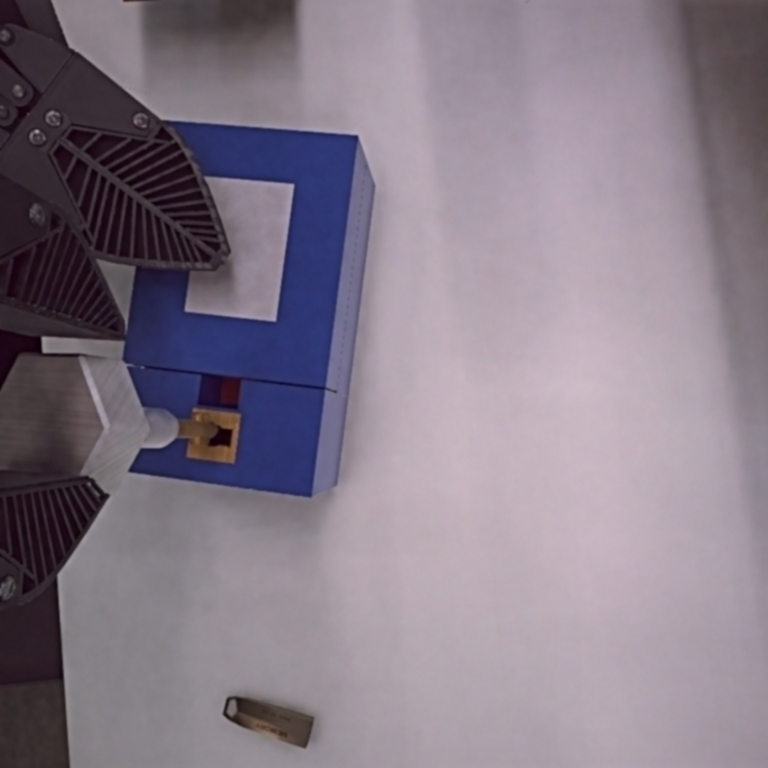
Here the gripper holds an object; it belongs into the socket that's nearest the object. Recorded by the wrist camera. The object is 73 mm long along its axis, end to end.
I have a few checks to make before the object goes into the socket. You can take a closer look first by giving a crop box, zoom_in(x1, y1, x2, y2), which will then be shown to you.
zoom_in(120, 350, 280, 510)
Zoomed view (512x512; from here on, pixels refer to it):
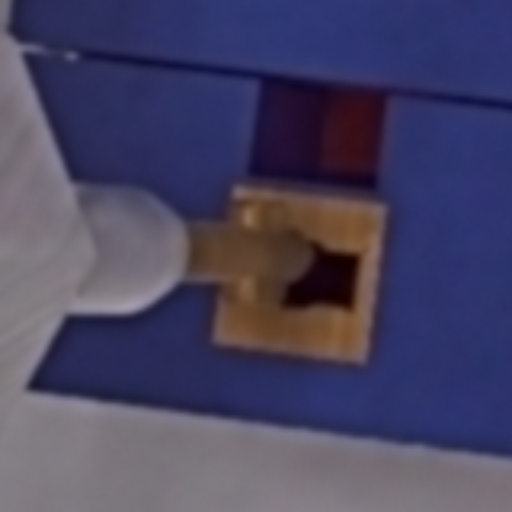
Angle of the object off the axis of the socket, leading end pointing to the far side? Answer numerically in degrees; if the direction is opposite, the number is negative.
-15
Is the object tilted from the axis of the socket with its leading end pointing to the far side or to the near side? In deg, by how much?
Near side, 15°
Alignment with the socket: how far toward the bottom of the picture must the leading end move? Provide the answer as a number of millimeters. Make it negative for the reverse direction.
2
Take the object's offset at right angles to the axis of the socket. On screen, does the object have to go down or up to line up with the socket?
Down
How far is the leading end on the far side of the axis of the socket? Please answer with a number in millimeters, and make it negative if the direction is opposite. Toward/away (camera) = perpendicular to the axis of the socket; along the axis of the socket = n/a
-3
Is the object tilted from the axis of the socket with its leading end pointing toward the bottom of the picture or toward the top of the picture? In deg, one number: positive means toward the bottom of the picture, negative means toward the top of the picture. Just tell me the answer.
1
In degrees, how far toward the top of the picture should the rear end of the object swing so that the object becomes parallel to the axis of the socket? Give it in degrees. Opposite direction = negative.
-1
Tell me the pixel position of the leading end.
(302, 254)
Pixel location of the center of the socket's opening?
(298, 274)
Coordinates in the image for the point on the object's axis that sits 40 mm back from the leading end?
(45, 247)
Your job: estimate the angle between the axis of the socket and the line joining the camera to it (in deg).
20°
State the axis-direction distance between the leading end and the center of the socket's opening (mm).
7 mm
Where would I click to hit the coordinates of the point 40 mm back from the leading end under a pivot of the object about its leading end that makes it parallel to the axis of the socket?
(148, 253)
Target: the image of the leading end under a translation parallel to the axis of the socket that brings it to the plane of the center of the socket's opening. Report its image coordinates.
(325, 254)
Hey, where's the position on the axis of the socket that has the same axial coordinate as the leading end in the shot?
(275, 274)
